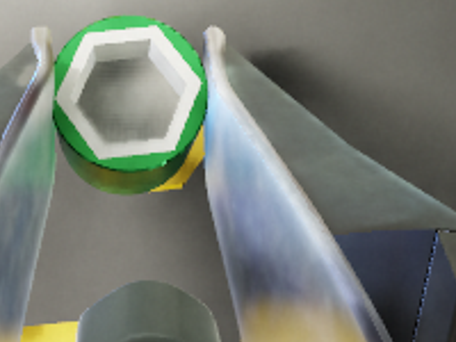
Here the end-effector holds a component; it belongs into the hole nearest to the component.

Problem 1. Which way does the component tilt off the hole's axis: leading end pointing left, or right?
left
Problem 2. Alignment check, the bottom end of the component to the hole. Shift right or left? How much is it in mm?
right, 0.6 mm
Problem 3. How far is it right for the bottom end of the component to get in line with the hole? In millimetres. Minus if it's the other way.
0.6
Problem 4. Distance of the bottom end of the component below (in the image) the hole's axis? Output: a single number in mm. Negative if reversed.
0.5
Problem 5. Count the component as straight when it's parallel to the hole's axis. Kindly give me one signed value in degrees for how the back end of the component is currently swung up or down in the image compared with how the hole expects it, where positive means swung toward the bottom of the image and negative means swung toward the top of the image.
-16°
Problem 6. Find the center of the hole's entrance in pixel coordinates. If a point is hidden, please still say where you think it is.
[141, 119]
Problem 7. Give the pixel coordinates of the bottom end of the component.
[125, 126]
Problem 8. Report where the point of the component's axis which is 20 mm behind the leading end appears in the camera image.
[128, 97]
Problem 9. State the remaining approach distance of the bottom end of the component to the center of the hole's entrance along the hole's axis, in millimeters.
Can't tell exactly from nearly end-on: roughly 4 to 20 mm. A look from the side would settle it.
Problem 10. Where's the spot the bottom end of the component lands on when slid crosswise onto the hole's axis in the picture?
[129, 123]
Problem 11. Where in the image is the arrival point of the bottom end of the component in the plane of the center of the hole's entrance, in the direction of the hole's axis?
[137, 122]
